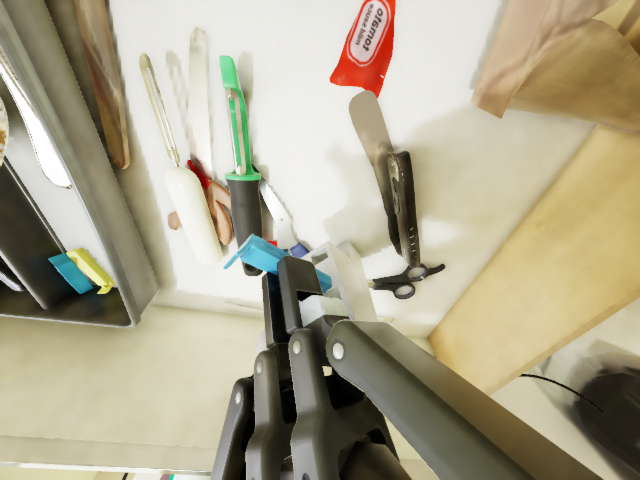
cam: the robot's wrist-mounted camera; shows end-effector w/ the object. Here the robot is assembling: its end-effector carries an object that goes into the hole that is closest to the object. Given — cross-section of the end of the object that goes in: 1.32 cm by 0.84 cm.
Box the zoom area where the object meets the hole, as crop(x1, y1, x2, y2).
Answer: crop(230, 190, 380, 340)
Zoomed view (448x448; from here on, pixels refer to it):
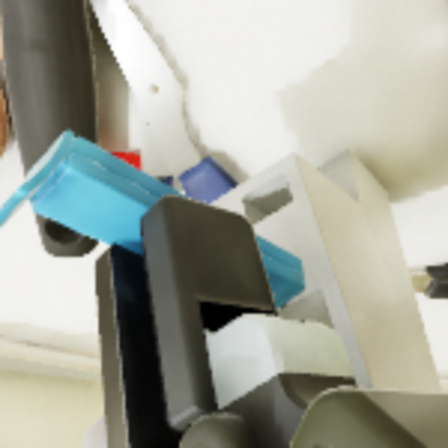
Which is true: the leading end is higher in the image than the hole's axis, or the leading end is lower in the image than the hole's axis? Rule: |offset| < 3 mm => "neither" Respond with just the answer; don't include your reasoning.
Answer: higher
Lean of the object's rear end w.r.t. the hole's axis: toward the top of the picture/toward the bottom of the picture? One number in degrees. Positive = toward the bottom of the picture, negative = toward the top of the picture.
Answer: -1
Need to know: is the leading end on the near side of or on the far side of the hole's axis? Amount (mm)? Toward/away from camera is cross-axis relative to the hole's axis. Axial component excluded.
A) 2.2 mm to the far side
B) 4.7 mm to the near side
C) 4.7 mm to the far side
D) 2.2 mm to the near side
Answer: B
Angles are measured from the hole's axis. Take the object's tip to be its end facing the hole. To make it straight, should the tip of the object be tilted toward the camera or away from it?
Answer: The tip should be tilted 15° away from the camera.
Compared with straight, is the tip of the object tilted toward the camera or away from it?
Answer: The tip is tilted 15° toward the camera.
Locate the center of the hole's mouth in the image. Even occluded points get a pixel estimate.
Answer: (300, 321)
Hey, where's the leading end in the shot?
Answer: (283, 288)
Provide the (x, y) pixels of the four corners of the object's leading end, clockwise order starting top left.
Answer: (261, 287), (303, 258), (308, 290), (264, 319)
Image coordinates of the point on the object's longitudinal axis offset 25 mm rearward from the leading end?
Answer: (191, 243)
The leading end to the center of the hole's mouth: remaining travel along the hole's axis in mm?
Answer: 17.4 mm
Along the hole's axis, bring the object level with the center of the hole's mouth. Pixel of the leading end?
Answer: (324, 308)
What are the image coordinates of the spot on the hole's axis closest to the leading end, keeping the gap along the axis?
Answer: (259, 303)
